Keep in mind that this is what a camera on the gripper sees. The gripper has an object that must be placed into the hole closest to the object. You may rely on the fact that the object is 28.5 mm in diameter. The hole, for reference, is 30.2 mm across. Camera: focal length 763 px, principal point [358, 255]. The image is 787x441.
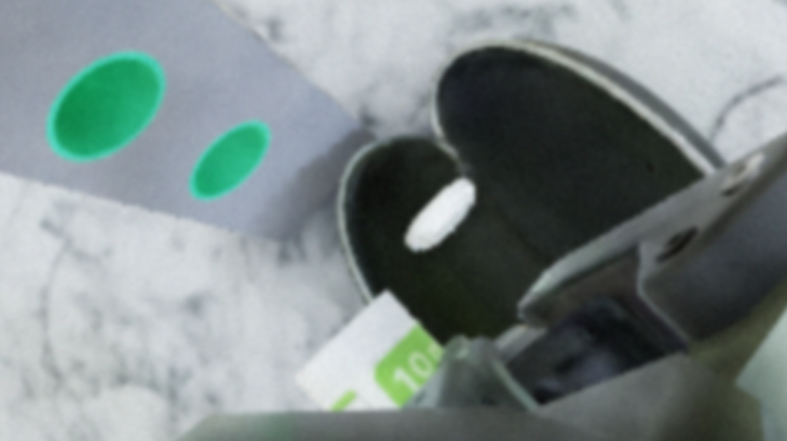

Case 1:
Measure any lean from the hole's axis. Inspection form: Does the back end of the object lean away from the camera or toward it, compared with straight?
The back end leans 11.9° away from the camera.
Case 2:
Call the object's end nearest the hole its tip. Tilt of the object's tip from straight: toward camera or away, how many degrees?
Toward, 11.9°
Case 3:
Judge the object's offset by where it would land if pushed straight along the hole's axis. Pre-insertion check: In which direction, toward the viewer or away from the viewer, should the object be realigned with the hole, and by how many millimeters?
Toward the viewer, 2.3 mm
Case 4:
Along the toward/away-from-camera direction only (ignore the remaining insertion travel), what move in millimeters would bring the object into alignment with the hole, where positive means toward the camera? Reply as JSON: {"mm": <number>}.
{"mm": 2.3}
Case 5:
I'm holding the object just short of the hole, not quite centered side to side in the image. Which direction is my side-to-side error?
Rightward.
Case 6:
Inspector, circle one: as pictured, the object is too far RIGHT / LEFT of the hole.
Right
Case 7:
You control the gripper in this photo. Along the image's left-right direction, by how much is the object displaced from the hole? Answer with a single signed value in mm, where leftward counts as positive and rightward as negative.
-3.0 mm
